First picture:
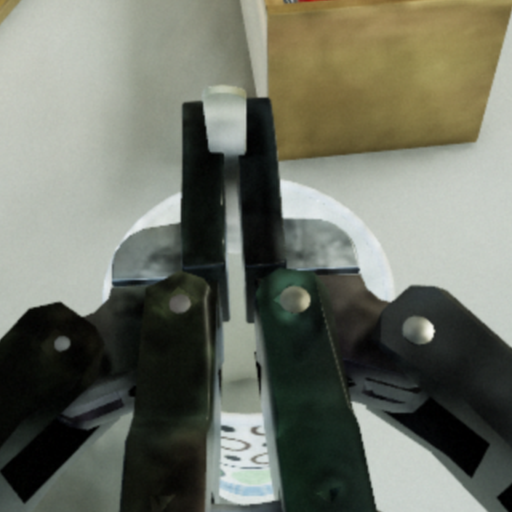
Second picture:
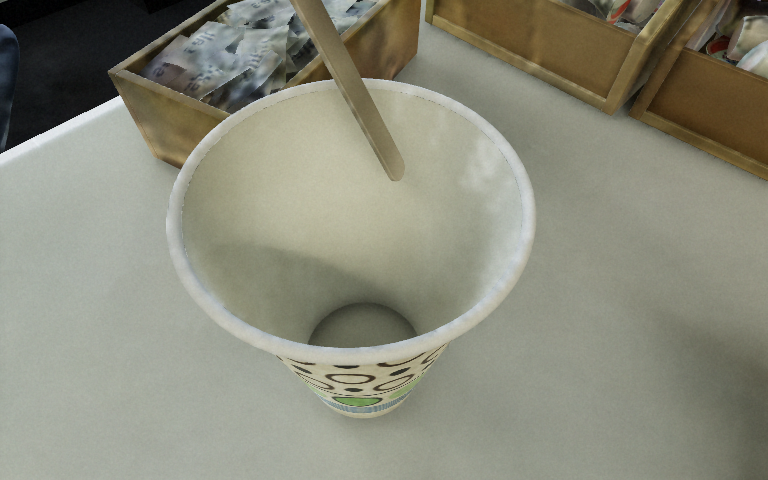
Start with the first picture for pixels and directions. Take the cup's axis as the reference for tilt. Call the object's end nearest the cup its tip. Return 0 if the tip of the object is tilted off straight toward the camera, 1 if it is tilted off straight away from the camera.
1
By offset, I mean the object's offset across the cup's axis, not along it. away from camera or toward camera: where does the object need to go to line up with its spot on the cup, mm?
toward camera, 10.5 mm
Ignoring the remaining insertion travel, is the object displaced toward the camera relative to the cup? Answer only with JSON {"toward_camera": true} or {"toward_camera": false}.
{"toward_camera": false}
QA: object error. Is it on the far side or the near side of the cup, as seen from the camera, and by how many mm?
Far side, 10.5 mm
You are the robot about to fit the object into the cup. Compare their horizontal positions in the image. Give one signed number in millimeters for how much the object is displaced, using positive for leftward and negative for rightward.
+3.9 mm
